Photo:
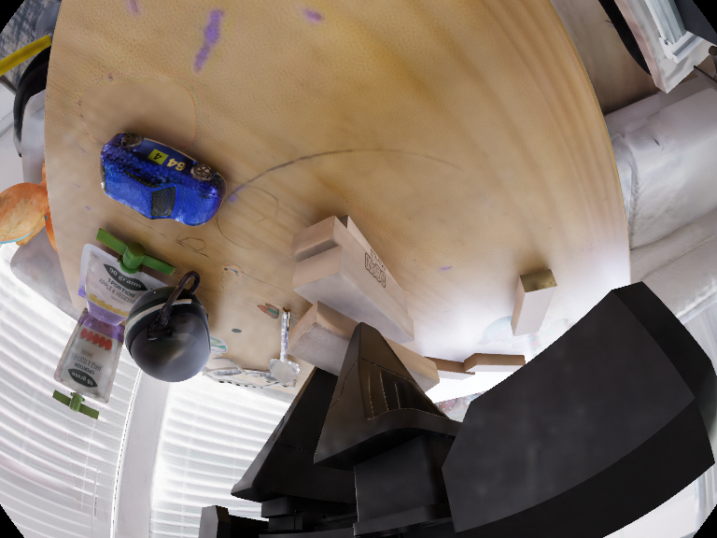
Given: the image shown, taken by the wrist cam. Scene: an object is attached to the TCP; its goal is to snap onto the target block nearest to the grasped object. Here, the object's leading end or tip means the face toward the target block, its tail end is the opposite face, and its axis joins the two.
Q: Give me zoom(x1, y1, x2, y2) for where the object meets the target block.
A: zoom(280, 210, 530, 460)
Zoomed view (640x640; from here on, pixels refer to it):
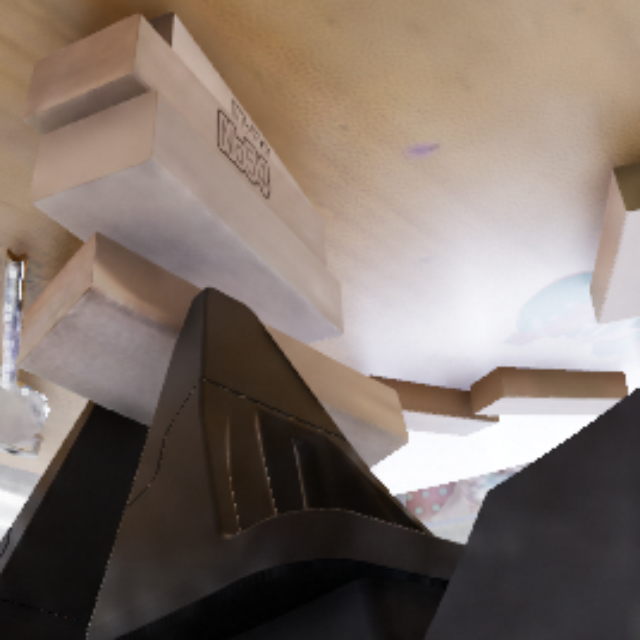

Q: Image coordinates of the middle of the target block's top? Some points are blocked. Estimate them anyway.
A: (209, 281)

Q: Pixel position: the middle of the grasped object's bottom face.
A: (224, 356)

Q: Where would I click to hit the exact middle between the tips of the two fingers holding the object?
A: (174, 337)

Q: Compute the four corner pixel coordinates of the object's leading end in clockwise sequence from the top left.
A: (97, 227), (396, 388), (317, 445), (25, 310)

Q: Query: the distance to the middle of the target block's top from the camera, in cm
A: 14.5 cm

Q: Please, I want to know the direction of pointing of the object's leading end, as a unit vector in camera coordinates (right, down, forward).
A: [-0.04, -0.54, 0.84]

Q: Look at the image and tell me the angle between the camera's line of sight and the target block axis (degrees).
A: 63°

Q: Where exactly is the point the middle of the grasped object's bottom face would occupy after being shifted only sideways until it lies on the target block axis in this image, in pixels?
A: (207, 335)

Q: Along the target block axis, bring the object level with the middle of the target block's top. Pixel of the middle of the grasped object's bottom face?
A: (225, 305)

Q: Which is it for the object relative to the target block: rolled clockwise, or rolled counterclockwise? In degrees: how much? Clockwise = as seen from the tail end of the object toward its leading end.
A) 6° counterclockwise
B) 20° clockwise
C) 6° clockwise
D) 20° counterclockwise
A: D

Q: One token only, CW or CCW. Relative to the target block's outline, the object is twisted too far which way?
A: CCW

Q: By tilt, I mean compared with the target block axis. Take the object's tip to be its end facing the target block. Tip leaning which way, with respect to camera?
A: Away from the camera.

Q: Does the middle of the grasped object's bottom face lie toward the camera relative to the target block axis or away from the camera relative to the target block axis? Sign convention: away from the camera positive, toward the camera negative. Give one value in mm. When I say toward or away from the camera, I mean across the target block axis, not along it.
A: 10.4

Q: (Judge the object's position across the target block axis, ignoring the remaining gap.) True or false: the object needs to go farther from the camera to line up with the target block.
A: False

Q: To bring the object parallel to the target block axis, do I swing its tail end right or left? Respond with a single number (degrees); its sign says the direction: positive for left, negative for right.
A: 4

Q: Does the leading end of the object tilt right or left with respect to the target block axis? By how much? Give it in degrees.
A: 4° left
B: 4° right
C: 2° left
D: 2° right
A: A

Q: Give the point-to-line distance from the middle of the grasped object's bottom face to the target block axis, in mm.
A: 11.0 mm
